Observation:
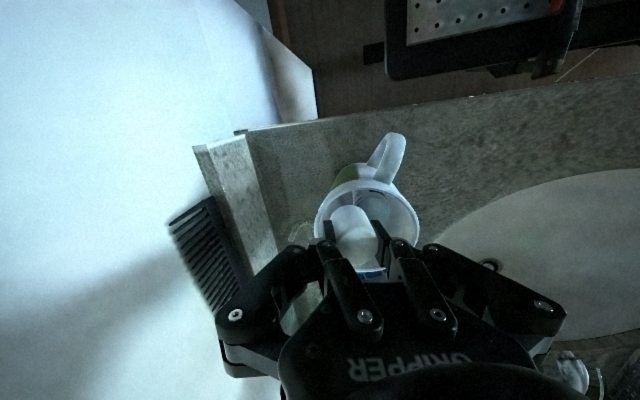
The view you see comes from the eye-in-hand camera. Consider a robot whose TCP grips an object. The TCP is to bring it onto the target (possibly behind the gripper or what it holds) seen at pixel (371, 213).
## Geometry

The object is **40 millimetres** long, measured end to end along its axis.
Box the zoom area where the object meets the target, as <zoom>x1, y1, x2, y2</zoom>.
<zoom>300, 180, 440, 320</zoom>
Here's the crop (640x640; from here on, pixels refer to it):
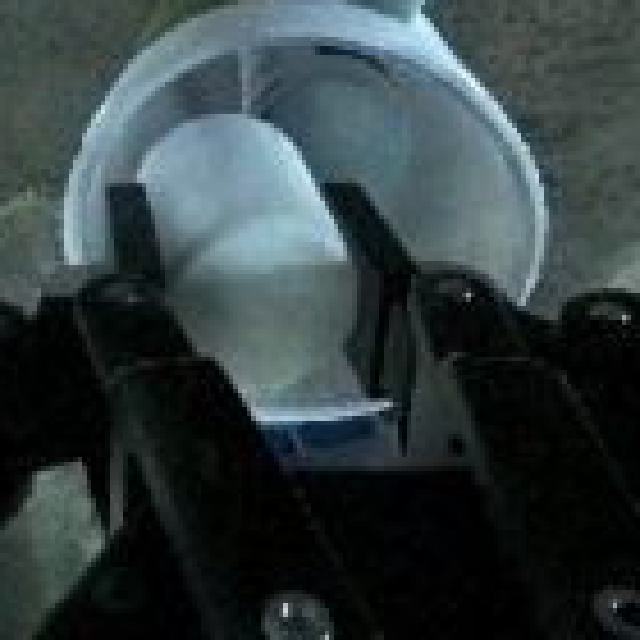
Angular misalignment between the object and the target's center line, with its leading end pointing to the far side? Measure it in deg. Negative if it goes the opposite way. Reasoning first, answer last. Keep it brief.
If it were straight, the object would be seen about 32° from end-on
It's seen about 30° from end-on
Its back end leans 32 - 30 = 2° to the near side, so its leading end points to the far side
So: 2
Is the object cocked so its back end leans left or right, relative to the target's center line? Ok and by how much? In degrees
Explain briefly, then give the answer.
Leading end at (219, 192)
30 mm back along its center line: (246, 277)
If it were straight, that would be at (217, 285)
The difference has a component of 29.6 px right
At about 5.96 px/mm, that's 29.6 / 5.96 = 5.0 mm
Its back end leans asin(5.0 / 30) = 10° that way, so its leading end points left
So: Right, 10°
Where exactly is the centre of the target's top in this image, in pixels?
(325, 152)
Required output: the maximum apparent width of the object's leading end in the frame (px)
175 px
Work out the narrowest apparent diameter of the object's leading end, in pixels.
150 px
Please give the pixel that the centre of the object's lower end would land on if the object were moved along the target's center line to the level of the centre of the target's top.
(220, 152)
